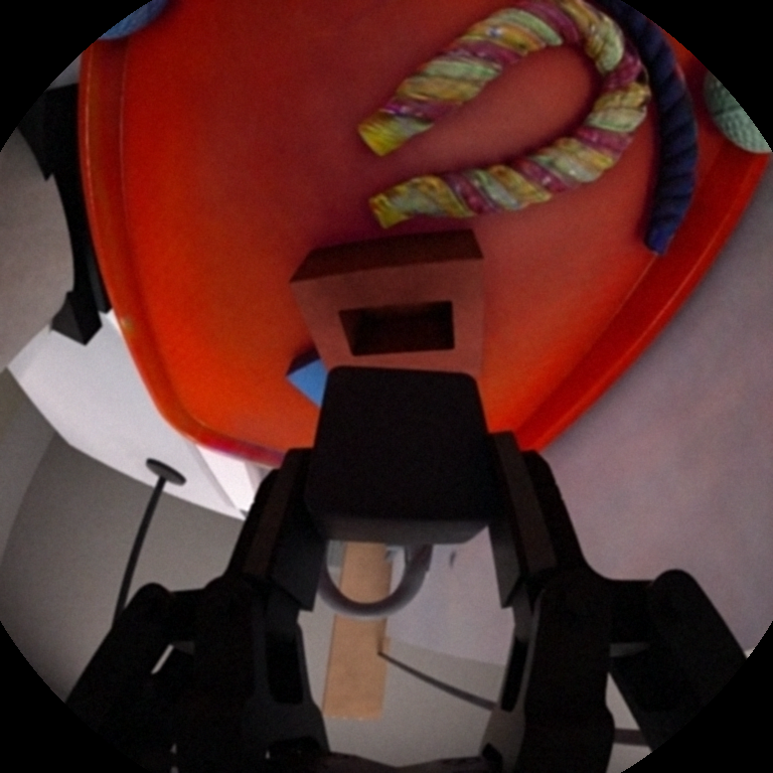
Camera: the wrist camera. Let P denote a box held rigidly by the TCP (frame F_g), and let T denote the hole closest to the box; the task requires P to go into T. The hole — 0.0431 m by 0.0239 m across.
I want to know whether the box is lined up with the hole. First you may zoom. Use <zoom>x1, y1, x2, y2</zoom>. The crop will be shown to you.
<zoom>190, 240, 590, 640</zoom>
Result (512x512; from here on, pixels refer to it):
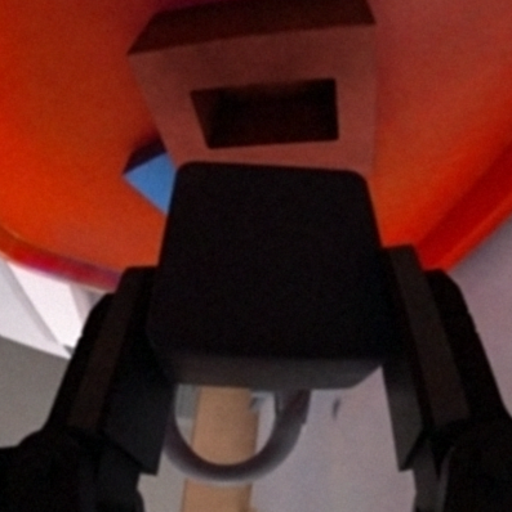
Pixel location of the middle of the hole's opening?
[266, 115]
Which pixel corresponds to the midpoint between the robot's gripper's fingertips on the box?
[271, 308]
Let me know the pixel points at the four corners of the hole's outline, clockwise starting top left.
[187, 91], [335, 76], [339, 140], [208, 149]
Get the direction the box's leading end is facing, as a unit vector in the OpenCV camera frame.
[0.01, -0.74, 0.68]
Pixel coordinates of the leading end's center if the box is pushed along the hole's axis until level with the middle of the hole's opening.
[276, 110]
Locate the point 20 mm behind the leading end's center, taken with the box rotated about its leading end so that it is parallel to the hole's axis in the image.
[261, 269]
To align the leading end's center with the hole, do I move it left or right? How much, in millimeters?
2.8 mm left
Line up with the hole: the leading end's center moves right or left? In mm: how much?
2.8 mm left
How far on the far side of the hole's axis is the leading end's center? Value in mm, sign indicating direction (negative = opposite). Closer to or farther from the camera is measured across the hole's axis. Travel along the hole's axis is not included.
-2.3
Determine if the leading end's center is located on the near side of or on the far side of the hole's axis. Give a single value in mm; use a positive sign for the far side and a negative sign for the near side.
-2.3
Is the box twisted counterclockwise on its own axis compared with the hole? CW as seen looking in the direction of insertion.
no
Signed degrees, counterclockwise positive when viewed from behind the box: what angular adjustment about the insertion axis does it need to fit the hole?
+15
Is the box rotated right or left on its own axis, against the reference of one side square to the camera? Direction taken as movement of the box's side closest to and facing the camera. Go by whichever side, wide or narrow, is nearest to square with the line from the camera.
right
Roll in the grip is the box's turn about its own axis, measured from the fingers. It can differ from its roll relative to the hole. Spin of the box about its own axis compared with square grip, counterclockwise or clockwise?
clockwise
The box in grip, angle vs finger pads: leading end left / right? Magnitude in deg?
0°
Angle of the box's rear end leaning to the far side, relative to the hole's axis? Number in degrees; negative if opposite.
-1
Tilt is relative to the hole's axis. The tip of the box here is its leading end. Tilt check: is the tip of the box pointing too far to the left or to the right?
left
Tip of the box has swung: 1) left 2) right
1
